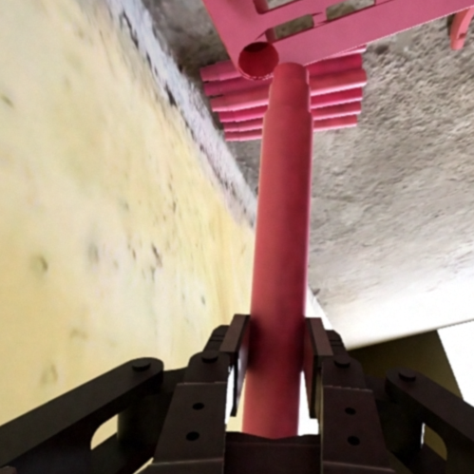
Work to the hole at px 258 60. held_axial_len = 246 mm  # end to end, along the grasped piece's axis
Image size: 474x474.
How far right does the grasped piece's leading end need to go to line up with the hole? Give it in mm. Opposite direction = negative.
-14.4

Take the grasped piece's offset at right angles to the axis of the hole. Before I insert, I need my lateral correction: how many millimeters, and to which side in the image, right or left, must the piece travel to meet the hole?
14.4 mm, left

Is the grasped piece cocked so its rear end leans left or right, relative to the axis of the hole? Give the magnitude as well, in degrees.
Left, 16°

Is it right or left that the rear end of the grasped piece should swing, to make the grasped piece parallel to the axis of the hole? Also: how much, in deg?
Right, 16°

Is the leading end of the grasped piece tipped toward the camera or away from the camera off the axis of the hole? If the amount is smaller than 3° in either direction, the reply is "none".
Toward

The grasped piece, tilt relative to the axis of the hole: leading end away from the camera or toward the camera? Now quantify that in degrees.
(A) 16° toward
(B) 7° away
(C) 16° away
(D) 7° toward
A

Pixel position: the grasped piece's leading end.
(291,73)

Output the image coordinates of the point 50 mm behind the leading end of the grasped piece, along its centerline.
(285,167)

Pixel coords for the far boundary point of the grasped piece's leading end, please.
(294,83)

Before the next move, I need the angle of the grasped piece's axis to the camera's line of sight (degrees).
57°

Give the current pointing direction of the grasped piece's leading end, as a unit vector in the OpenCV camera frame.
[0.05, -0.98, 0.20]

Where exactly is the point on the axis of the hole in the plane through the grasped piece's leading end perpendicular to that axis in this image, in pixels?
(262,78)

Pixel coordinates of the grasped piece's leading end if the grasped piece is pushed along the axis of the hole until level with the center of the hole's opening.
(286,55)

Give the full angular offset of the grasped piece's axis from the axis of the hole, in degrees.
23°
